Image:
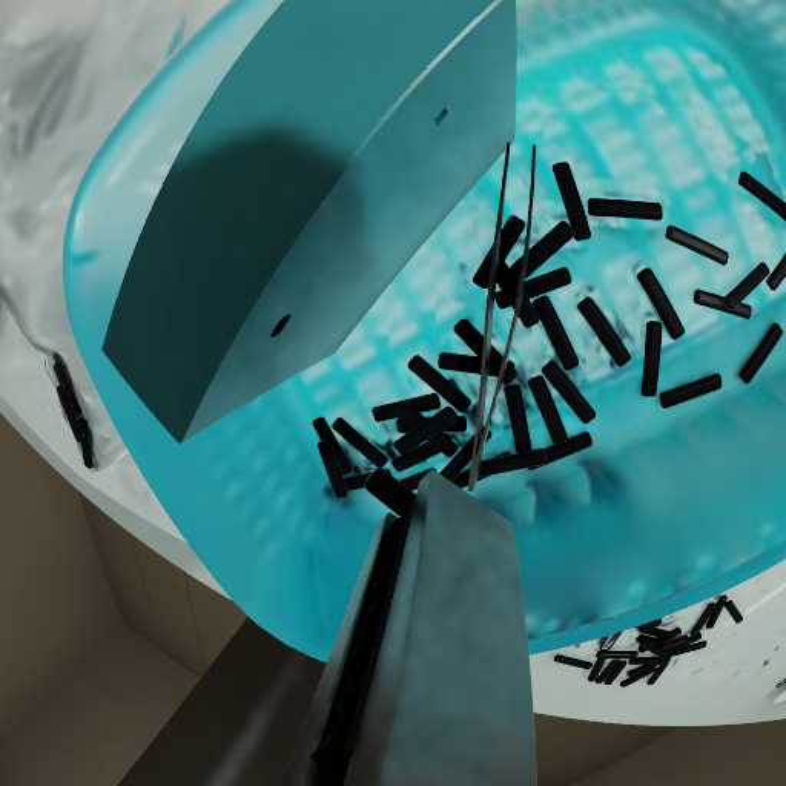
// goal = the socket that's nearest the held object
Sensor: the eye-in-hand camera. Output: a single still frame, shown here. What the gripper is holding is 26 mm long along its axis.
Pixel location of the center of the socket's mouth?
[280, 325]
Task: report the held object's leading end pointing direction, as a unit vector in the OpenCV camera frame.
[-0.77, -0.63, 0.04]
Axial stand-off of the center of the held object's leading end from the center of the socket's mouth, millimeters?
32.9 mm
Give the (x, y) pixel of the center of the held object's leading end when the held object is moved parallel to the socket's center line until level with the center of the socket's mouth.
[243, 356]
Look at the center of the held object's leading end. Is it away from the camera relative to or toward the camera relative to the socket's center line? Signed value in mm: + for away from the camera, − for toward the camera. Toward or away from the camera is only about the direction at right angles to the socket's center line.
-4.1
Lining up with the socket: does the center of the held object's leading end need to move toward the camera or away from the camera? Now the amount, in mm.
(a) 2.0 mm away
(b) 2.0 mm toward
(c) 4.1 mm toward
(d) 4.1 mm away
d
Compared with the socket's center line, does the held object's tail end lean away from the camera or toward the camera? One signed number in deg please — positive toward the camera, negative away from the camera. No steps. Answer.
+3
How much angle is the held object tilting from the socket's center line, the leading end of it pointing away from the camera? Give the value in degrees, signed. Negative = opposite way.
+3
